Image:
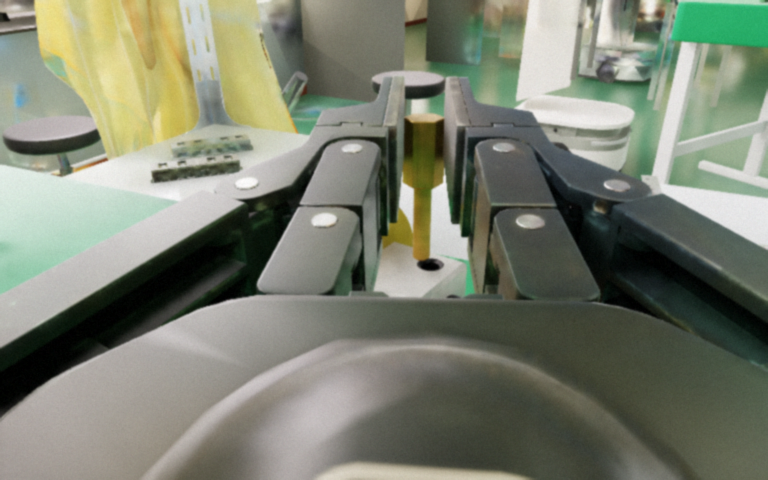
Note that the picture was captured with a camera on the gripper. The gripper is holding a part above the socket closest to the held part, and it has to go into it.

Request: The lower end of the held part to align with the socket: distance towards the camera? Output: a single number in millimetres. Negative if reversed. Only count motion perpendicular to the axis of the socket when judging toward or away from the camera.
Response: -2.7
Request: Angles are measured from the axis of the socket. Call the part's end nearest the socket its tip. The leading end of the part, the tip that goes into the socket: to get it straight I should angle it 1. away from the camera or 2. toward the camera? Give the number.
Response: 1
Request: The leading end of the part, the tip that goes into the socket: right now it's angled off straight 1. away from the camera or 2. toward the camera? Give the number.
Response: 2
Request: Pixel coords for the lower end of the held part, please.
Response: [421, 258]
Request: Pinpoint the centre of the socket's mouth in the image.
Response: [430, 264]
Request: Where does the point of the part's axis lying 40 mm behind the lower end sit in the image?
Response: [424, 121]
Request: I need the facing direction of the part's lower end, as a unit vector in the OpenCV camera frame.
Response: [0.01, 0.91, 0.41]
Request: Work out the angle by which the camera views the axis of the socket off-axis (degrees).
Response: 61 degrees
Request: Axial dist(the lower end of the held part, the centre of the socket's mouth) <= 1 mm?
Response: no
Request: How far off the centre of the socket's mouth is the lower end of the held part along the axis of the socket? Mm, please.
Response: 3.4 mm
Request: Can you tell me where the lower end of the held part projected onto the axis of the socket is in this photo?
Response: [430, 254]
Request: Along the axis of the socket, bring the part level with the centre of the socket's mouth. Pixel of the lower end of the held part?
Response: [420, 268]
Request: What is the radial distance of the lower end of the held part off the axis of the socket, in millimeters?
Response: 3.8 mm
